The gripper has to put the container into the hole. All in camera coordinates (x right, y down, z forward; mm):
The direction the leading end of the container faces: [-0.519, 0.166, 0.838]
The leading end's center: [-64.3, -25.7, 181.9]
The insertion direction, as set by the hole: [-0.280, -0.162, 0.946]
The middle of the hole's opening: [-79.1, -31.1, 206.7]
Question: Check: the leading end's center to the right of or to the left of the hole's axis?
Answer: right

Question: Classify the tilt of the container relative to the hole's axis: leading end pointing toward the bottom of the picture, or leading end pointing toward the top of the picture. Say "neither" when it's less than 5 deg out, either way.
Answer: down

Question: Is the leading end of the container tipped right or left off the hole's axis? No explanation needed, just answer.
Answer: left

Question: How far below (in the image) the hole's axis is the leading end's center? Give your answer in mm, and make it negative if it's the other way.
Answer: 1
